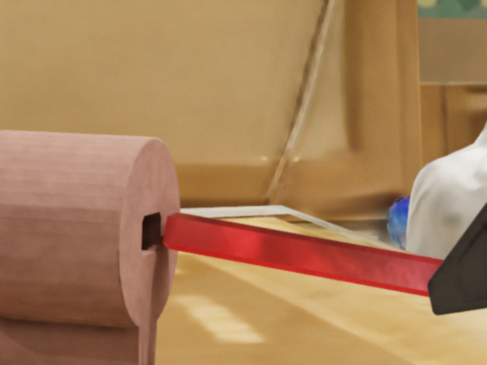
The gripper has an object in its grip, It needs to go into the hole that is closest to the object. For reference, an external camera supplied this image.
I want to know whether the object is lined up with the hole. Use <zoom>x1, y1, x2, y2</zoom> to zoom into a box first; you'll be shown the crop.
<zoom>70, 80, 340, 350</zoom>
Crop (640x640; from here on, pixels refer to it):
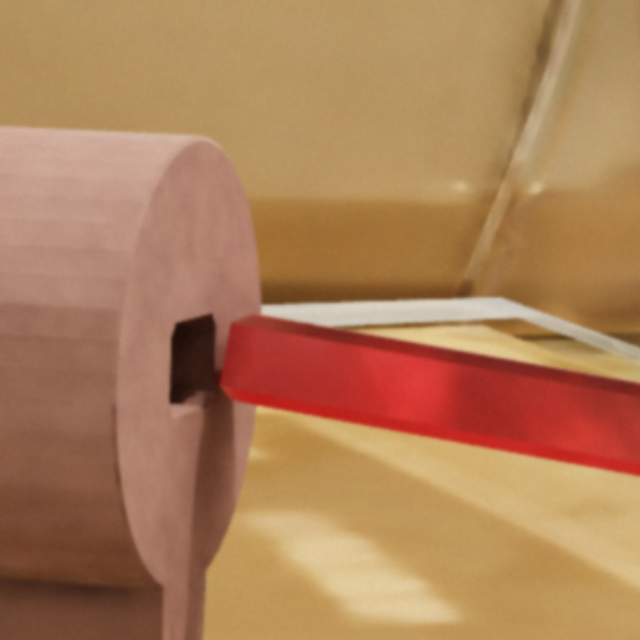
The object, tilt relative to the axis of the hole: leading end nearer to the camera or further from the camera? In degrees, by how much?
nearer, 1.7°
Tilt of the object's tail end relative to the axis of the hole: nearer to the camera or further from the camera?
further
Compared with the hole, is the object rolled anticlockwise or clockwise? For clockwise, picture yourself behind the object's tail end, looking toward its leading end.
clockwise
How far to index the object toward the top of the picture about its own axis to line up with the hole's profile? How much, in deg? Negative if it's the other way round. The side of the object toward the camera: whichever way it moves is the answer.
-7.1
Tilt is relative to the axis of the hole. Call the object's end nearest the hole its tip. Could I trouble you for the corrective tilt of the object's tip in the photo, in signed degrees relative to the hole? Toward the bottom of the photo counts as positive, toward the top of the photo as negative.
+6.5°
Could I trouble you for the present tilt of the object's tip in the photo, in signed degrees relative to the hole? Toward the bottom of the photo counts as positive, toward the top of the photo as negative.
-6.5°
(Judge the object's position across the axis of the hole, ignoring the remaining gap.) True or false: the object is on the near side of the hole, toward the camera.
False
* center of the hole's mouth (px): (192, 365)
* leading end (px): (235, 354)
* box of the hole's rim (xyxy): [168, 312, 216, 419]
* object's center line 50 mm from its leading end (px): (538, 410)
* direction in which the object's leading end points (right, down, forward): [-0.96, -0.17, 0.24]
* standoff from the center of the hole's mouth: 2.3 mm
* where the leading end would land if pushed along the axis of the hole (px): (221, 354)
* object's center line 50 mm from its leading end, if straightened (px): (540, 373)
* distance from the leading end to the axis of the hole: 14.2 mm
